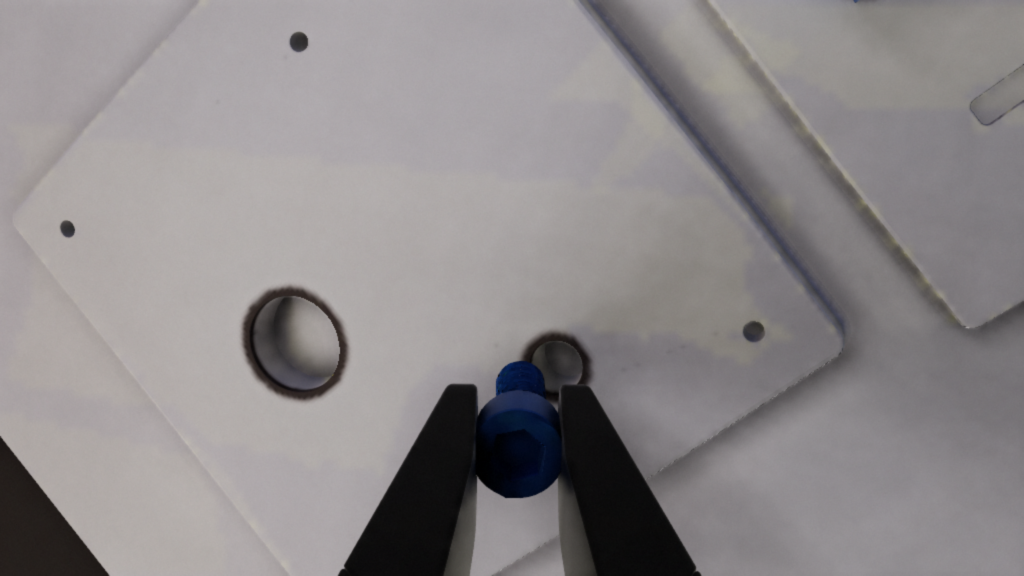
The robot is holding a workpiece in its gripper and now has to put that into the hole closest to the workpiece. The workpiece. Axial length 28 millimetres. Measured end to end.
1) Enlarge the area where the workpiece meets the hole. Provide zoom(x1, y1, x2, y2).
zoom(380, 300, 620, 540)
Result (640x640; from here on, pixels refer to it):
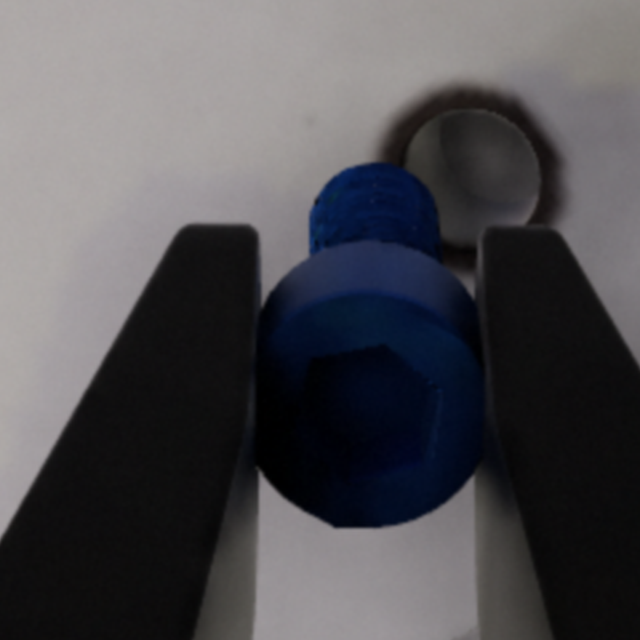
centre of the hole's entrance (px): (468, 181)
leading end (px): (374, 222)
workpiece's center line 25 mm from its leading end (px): (370, 387)
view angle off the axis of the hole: 23°
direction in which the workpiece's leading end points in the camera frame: [0.02, -0.23, 0.97]
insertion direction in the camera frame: [0.28, -0.22, 0.93]
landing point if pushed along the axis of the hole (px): (408, 183)
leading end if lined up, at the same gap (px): (437, 221)
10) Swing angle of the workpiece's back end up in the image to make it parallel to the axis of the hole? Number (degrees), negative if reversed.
0
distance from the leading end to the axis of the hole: 4 mm
